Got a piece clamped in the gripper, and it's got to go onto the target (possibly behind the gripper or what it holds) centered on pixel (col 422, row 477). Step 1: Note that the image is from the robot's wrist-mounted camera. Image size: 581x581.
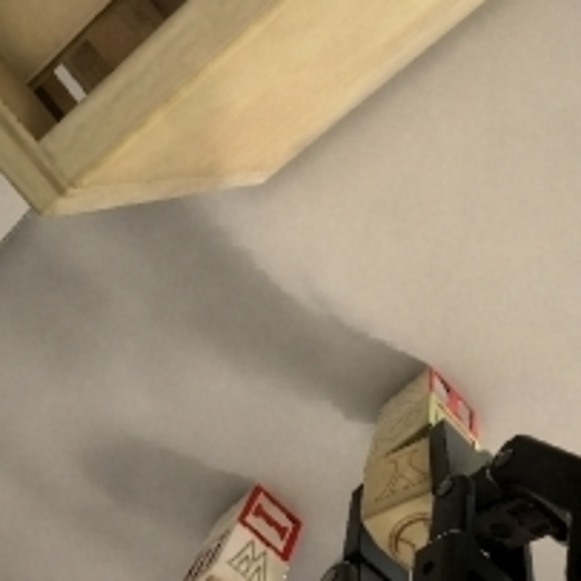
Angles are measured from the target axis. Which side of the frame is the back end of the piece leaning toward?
Right
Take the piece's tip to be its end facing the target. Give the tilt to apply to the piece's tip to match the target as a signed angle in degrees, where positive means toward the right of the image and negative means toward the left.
+4°
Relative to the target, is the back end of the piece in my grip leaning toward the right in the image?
Yes
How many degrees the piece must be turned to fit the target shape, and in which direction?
14° counterclockwise
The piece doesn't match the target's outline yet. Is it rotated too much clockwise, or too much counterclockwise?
It's rotated too much clockwise.
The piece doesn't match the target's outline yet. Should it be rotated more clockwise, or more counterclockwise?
It should be rotated more counterclockwise.
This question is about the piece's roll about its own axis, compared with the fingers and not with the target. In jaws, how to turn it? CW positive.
-16°
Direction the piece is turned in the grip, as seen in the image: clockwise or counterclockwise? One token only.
clockwise
